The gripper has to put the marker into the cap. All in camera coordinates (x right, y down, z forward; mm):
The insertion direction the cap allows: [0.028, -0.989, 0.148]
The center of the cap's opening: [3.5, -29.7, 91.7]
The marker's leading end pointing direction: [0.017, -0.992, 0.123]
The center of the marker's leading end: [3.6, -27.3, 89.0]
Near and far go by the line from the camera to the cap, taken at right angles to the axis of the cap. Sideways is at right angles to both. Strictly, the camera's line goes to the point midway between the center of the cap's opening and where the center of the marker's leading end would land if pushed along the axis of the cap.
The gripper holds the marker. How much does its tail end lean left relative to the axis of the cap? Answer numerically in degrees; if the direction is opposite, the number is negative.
-0.6
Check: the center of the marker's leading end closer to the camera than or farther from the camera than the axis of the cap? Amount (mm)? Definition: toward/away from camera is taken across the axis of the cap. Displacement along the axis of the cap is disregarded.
Closer, 2.3 mm
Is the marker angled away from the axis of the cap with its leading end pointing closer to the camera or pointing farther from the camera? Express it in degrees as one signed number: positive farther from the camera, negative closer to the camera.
-1.5
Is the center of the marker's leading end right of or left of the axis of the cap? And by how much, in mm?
Right, 0.2 mm
